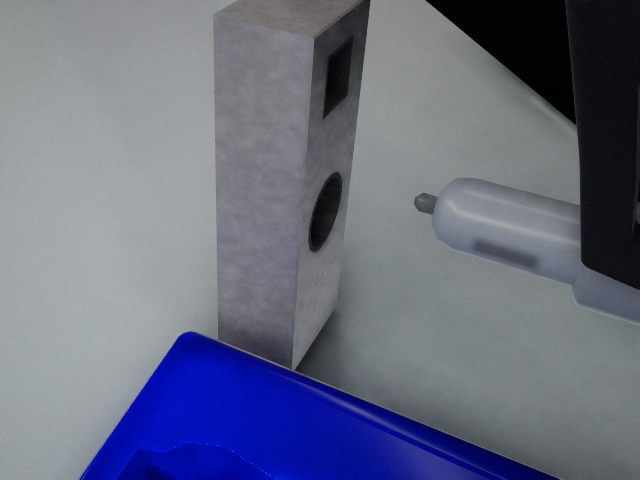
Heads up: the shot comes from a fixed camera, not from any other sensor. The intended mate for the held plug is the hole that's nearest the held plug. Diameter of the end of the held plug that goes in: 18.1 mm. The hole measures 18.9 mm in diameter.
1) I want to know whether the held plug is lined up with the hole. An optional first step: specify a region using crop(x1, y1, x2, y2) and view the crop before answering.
crop(220, 0, 590, 370)
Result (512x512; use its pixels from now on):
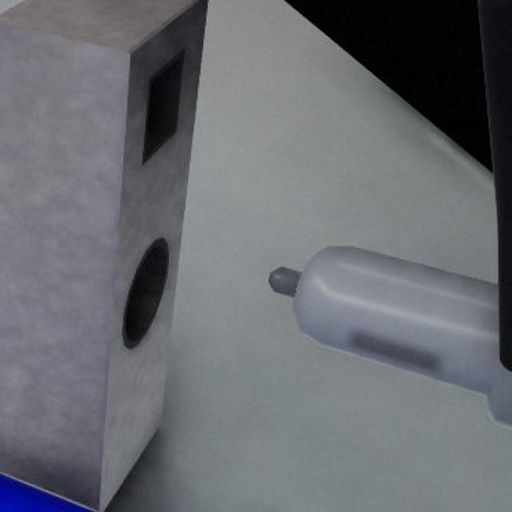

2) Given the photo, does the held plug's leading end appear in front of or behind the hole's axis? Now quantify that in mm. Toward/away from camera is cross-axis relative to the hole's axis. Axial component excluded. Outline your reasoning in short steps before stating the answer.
Leading end at (270, 276), hole at (146, 293)
Gap along the axis ≈ 22.2 mm
Pushed straight in, it lands at (157, 244)
Its miss has a component of 3.8 px toward the viewer
Scale that way ≈ 1.53 px/mm
Offset = 3.8 / 1.53 = 2.5 mm
Answer: in front, 2.5 mm

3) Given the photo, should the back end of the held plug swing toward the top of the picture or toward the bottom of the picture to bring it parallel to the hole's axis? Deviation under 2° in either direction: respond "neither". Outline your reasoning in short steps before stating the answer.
Leading end at (270, 276)
30 mm back along its center line: (435, 324)
If it were straight, that would be at (435, 325)
The difference has a component of 1.1 px toward the top of the picture
At about 5.83 px/mm, that's 1.1 / 5.83 = 0.2 mm
Its back end leans asin(0.2 / 30) = 0° that way
Answer: neither

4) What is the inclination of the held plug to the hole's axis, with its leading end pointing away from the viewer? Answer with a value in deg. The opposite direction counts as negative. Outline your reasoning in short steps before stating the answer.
If it were straight, the held plug would be seen about 80° from end-on
It's seen about 80° from end-on
Its back end leans 80 - 80 = 0°
Answer: 0
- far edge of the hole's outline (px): (160, 296)
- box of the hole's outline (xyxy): [125, 245, 165, 341]
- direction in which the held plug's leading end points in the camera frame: [-0.92, -0.29, 0.28]
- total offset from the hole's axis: 9.9 mm
